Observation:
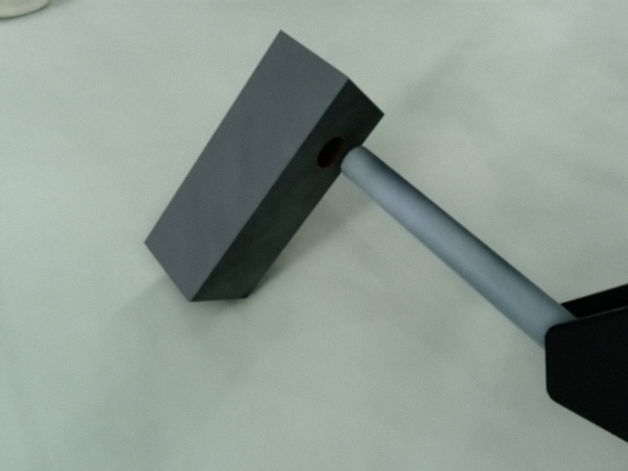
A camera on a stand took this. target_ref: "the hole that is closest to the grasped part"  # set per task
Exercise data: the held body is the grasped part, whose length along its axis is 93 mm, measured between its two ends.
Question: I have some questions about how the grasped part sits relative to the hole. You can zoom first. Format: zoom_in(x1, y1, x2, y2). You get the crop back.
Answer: zoom_in(290, 60, 480, 250)
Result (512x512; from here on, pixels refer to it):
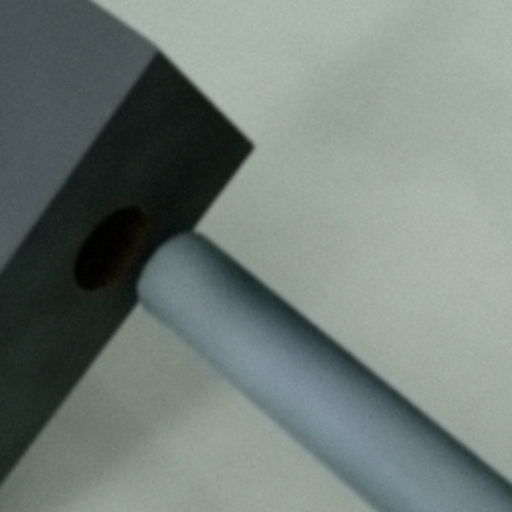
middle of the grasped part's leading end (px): (166, 265)
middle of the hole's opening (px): (111, 249)
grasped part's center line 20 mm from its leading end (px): (306, 382)
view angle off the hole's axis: 59 degrees
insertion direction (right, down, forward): [-0.65, -0.63, 0.42]
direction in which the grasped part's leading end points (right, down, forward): [-0.63, -0.64, 0.43]
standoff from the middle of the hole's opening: 6.2 mm
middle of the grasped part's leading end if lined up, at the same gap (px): (151, 282)
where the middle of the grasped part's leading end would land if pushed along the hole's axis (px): (126, 233)
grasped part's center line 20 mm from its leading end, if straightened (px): (309, 380)
